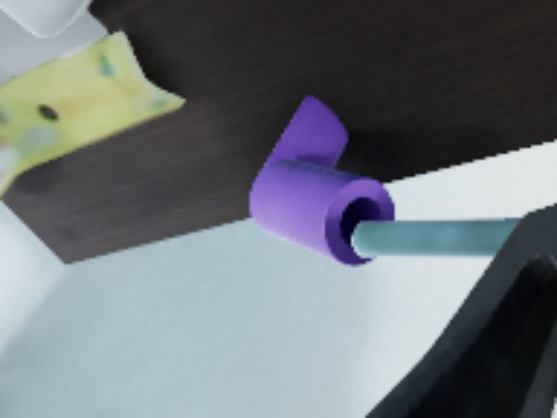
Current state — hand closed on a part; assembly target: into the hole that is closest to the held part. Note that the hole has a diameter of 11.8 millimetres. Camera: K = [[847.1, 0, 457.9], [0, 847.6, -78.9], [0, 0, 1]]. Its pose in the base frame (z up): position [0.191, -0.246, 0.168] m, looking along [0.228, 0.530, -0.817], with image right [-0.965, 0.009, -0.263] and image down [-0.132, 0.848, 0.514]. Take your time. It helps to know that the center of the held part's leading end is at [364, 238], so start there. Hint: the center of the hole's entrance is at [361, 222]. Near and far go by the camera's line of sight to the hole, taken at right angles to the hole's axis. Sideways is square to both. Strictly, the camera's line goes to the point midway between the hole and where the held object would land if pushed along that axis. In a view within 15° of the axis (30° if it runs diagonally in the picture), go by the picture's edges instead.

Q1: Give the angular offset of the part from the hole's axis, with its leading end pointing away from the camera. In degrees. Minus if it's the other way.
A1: -5.5
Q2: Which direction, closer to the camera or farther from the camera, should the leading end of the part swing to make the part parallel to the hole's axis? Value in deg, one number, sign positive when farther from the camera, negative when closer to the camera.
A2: 5.5
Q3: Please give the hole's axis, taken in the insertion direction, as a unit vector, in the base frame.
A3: [0.76, 0.49, -0.42]
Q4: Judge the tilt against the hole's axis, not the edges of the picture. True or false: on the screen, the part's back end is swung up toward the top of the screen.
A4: True
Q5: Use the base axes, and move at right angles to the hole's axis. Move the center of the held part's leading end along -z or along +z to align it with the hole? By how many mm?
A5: -z, 3 mm
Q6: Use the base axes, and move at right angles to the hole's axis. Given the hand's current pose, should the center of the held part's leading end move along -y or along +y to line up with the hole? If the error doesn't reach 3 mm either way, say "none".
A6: none
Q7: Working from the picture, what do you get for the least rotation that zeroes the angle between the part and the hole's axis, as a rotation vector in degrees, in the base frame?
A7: [-7, 11, 0]
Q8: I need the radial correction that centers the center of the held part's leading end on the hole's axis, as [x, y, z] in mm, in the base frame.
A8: [-0.8, -1.3, -3.0]
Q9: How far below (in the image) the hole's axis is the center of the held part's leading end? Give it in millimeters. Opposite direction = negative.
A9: 3
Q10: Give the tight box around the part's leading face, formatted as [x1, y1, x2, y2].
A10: [352, 221, 376, 256]
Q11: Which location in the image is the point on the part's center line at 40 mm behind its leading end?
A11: [497, 238]
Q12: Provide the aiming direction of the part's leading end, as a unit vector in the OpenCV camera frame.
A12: [-0.74, 0.24, 0.63]
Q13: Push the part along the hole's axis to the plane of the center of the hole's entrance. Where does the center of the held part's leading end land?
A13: [353, 235]
